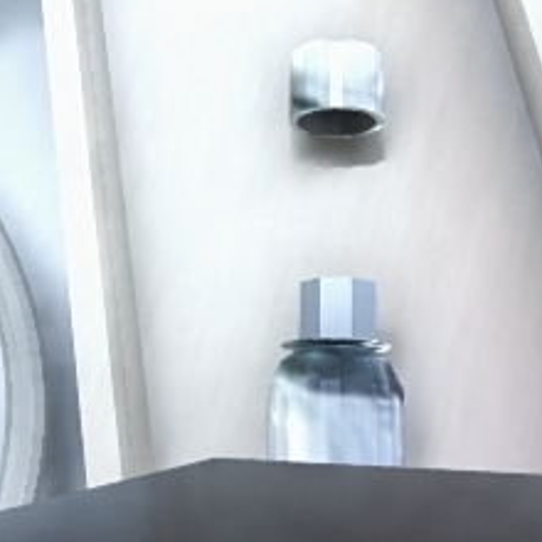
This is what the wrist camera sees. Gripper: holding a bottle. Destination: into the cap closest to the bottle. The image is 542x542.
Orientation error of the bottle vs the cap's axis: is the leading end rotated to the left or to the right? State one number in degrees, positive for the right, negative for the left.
-0.1

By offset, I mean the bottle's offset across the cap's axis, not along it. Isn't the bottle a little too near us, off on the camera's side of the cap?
Yes

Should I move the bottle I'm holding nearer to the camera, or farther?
I should move it farther.

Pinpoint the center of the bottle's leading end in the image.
(338, 285)

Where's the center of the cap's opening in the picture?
(336, 122)

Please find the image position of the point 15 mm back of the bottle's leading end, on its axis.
(339, 378)

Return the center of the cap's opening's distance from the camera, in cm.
19.4 cm

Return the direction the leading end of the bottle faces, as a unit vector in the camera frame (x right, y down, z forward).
[0.02, -0.92, 0.38]

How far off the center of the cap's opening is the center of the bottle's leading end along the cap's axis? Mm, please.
31.8 mm

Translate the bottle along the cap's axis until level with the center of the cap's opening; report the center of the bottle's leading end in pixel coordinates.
(337, 105)

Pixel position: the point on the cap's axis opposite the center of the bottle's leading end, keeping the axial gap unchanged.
(337, 295)
